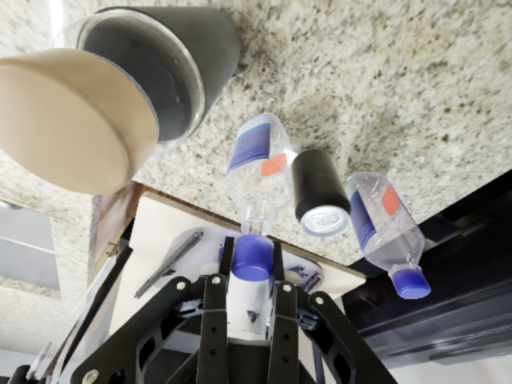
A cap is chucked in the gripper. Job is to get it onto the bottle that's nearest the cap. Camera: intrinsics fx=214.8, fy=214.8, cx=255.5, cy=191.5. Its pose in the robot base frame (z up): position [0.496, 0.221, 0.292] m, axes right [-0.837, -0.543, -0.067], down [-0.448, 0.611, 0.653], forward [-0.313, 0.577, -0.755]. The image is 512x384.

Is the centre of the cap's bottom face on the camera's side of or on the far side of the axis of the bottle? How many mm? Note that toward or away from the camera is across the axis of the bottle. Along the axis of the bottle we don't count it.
Camera's side, 0.6 mm
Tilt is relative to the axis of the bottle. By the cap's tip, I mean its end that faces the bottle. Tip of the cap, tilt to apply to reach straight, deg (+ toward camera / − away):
-5.1°
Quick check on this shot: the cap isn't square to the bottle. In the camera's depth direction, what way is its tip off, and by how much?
Toward the camera, 5.1°
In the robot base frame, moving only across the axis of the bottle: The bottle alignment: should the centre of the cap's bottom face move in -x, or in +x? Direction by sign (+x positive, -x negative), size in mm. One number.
-0.5
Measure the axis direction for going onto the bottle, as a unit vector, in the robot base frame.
[0.00, 0.00, -1.00]
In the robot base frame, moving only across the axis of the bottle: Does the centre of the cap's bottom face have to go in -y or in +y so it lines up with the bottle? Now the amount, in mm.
+y, 0.5 mm
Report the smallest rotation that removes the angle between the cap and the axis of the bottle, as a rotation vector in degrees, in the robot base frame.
[5, 2, 0]
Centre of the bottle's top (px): (255, 228)
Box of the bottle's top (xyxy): [240, 218, 271, 238]
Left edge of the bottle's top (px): (240, 227)
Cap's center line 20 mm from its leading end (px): (251, 270)
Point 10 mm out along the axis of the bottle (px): (255, 238)
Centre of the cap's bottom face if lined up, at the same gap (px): (254, 245)
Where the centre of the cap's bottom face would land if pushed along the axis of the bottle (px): (255, 228)
